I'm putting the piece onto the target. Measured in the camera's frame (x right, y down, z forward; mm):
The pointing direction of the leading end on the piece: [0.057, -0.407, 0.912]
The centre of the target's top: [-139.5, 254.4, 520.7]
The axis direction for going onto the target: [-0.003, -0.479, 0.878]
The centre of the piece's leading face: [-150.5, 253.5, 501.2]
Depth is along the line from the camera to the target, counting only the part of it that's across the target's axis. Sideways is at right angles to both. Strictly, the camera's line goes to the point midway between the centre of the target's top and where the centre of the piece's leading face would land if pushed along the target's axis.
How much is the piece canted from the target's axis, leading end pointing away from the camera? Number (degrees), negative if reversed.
+3.3

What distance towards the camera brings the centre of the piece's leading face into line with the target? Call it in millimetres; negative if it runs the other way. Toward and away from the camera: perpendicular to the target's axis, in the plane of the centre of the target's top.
-6.4

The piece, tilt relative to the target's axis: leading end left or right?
Right

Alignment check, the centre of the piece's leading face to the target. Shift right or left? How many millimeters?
Right, 13.6 mm
